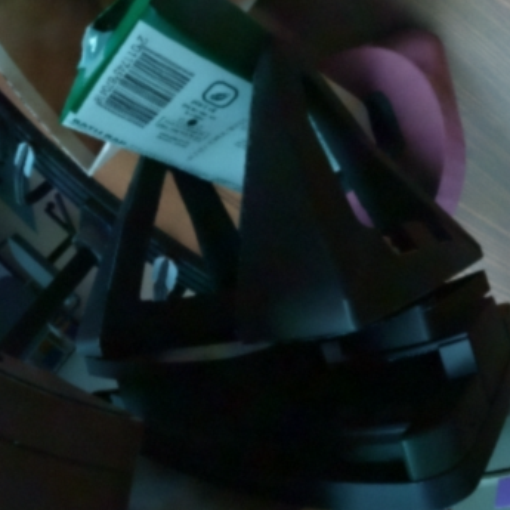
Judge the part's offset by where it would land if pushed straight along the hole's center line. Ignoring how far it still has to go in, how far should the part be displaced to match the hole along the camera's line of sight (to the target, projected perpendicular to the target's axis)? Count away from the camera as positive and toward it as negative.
-3.7 mm
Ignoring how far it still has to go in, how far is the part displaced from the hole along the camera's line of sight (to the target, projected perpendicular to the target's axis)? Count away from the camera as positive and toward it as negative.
+3.7 mm
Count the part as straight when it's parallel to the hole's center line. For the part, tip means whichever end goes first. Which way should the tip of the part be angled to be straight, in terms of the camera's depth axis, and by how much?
Toward the camera, 2°
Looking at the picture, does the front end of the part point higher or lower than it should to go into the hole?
lower
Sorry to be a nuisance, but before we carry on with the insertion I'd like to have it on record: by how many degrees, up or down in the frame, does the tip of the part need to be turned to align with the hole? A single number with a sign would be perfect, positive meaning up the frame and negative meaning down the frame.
+4°
